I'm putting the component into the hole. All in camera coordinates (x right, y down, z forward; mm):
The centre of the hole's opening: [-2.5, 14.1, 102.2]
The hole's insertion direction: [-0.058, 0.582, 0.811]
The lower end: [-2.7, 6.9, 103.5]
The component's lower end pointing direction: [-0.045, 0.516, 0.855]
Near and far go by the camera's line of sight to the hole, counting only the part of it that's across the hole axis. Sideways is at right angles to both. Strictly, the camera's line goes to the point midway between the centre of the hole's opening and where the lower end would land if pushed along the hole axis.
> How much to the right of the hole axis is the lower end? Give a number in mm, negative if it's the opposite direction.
-0.8
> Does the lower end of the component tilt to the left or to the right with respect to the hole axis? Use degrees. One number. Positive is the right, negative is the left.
0
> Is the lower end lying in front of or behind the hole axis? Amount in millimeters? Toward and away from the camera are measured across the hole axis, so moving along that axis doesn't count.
Behind, 6.6 mm
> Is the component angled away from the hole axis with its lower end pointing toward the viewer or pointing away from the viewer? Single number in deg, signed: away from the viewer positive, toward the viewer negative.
5
